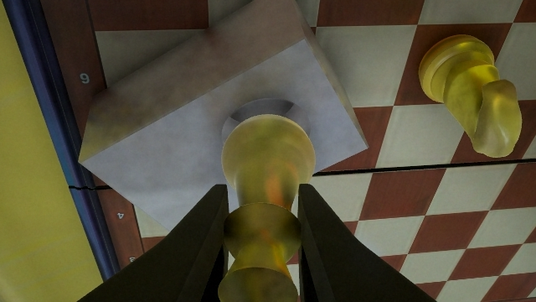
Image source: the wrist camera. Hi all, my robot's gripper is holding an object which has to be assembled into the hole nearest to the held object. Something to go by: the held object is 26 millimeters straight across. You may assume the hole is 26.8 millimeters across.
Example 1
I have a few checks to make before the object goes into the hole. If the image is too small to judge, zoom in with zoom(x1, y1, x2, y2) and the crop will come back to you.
zoom(110, 2, 410, 302)
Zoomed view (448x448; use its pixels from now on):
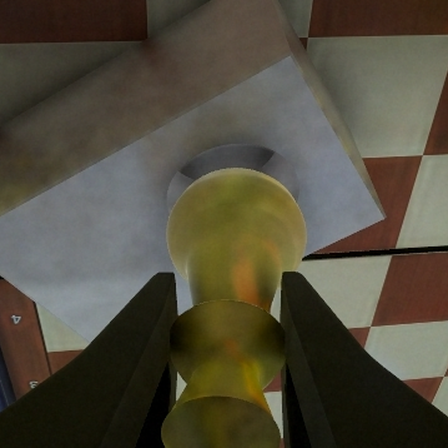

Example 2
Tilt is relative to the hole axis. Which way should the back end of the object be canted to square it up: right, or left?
It should be canted right.

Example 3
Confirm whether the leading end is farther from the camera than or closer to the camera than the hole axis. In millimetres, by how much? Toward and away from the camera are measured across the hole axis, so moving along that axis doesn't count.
0.4 mm closer

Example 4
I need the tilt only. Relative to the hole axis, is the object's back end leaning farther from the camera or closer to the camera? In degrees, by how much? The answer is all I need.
11.2 degrees closer

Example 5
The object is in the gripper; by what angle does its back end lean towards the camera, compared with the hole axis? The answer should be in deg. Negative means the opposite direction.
11.2

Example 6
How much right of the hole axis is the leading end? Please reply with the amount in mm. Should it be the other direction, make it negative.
-0.2

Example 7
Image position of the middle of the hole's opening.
(233, 197)

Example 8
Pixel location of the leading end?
(237, 222)

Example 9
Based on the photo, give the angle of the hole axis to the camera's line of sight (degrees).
42.3

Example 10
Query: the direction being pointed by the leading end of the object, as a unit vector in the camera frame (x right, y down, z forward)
[0.05, -0.56, 0.83]

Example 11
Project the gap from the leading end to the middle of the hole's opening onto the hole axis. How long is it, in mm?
7.6 mm

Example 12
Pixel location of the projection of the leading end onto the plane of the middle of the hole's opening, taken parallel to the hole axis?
(232, 196)
